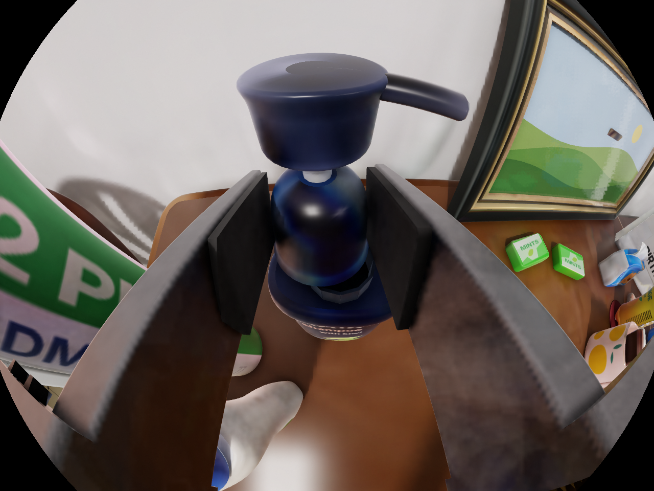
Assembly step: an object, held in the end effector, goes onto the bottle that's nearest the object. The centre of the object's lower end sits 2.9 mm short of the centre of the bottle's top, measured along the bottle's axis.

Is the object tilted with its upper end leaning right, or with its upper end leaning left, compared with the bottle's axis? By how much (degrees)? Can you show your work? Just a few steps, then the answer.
Leading end at [321, 242]
50 mm back along its center line: [316, 145]
If it were straight, that would be at [310, 156]
The difference has a component of 5.2 px right
At about 3.7 px/mm, that's 5.2 / 3.7 = 1.4 mm
Its upper end leans asin(1.4 / 50) = 2° that way, so its leading end points left
Answer: Right, 2°

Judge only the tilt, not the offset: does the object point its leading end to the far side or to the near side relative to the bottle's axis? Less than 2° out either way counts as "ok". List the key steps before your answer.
If it were straight, the object would be seen about 27° from end-on
It's seen about 32° from end-on
Its upper end leans 32 - 27 = 5° to the far side, so its leading end points to the near side
Answer: Near side

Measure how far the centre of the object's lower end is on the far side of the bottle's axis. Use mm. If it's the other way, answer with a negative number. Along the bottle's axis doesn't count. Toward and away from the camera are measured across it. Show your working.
Leading end at [321, 242], bottle at [340, 259]
Gap along the axis ≈ 2.9 mm
Pushed straight on, it lands at [321, 245]
Its miss has a component of 15.0 px to the far side
Scale that way ≈ 2.07 px/mm
Offset = 15.0 / 2.07 = 7.2 mm
Answer: +7.2
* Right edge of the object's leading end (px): [368, 240]
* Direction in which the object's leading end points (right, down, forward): [0.01, 0.52, 0.85]
